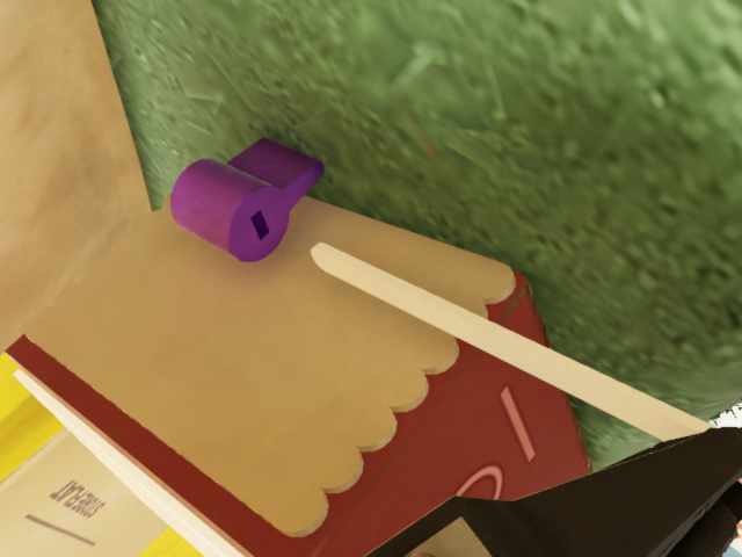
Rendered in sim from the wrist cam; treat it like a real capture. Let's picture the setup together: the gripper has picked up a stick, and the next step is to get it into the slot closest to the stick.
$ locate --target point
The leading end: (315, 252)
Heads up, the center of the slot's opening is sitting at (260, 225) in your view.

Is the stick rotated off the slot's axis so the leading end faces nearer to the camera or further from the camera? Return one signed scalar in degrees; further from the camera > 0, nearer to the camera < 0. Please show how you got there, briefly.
Leading end at (315, 252)
50 mm back along its center line: (517, 351)
If it were straight, that would be at (529, 362)
The difference has a component of 13.4 px nearer to the camera
At about 2.35 px/mm, that's 13.4 / 2.35 = 5.7 mm
Its back end leans asin(5.7 / 50) = 7° that way, so its leading end points further from the camera
=> 7

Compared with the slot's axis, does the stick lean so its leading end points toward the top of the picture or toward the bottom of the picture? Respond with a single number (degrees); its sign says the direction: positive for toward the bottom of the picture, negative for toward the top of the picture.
1

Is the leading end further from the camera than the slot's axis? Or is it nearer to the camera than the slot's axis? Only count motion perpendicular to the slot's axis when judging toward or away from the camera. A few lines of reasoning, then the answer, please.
Leading end at (315, 252), slot at (260, 225)
Gap along the axis ≈ 19.3 mm
Pushed straight in, it lands at (250, 219)
Its miss has a component of 11.5 px nearer to the camera
Scale that way ≈ 3.21 px/mm
Offset = 11.5 / 3.21 = 3.6 mm
=> nearer
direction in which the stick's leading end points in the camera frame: [-0.69, -0.33, 0.64]
